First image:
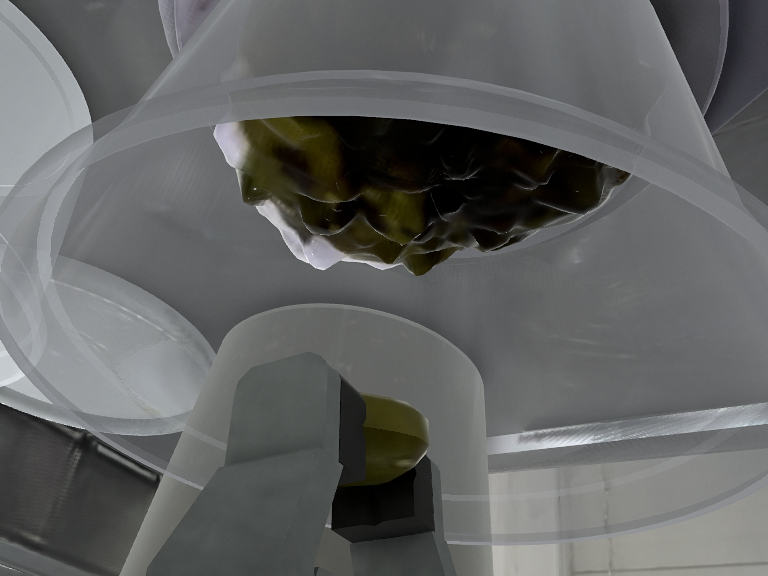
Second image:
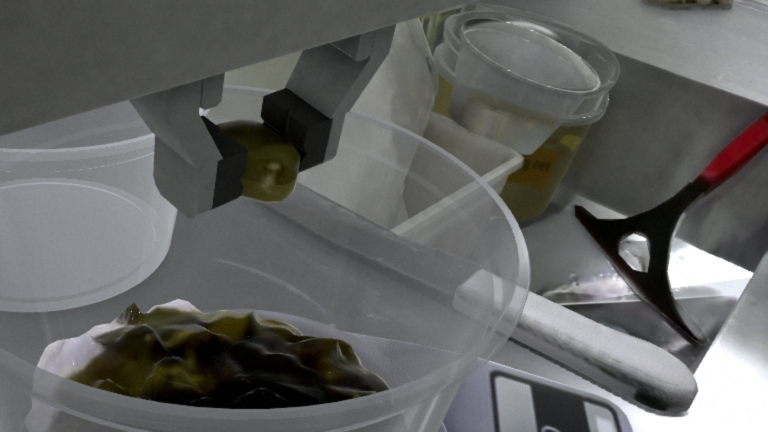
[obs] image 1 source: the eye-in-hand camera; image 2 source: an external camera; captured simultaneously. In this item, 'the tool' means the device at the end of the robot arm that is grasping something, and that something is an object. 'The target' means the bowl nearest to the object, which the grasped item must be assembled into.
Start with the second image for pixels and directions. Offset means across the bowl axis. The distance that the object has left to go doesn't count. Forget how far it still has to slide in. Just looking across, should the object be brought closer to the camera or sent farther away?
closer
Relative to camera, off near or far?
Far
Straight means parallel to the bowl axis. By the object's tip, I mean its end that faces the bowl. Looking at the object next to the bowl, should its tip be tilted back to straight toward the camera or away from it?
Its tip should be tilted back toward the camera.
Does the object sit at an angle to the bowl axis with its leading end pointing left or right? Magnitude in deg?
2° left
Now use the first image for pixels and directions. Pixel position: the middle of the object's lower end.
[351, 418]
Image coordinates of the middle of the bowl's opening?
[392, 417]
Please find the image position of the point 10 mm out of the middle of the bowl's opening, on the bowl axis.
[385, 464]
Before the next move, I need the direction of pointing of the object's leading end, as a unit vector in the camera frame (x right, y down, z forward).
[0.00, -0.81, 0.59]
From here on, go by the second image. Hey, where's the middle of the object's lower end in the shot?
[248, 176]
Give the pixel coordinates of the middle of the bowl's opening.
[241, 201]
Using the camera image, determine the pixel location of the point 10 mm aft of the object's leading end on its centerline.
[253, 145]
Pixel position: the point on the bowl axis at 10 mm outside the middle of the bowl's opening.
[244, 167]
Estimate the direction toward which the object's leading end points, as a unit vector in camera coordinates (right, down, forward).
[-0.21, 0.77, 0.61]
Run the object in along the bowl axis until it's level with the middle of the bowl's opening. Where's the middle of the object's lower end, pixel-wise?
[247, 186]
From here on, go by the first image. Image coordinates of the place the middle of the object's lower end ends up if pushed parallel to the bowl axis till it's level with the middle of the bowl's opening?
[354, 403]
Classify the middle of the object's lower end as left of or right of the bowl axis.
left
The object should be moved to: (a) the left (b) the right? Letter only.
b
